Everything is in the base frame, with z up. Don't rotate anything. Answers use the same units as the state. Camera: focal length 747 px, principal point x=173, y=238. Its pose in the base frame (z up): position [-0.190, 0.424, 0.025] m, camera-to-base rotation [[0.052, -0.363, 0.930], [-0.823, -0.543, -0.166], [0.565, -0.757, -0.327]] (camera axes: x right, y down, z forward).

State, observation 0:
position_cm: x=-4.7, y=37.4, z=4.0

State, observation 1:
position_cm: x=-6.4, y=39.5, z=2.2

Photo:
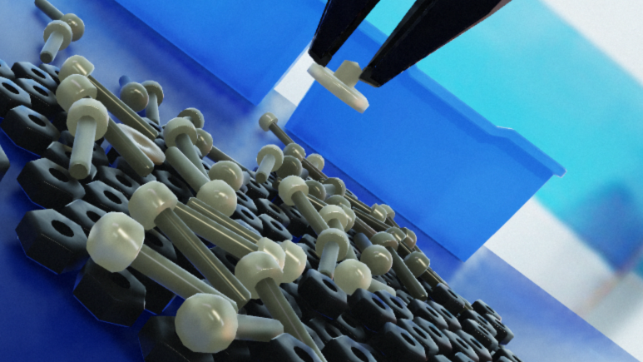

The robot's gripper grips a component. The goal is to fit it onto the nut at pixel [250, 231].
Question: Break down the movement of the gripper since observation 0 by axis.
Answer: x=-1.7, y=2.1, z=-1.8
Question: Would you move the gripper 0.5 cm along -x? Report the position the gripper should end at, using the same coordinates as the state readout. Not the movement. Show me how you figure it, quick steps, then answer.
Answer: Now at x=-6.4, y=39.5, z=2.2
Move by x=-0.5, y=0.0, z=0.0
x: -6.4 - 0.5 = -6.9
y: 39.5 + 0.0 = 39.5
z: 2.2 + 0.0 = 2.2
Answer: x=-6.9, y=39.5, z=2.2
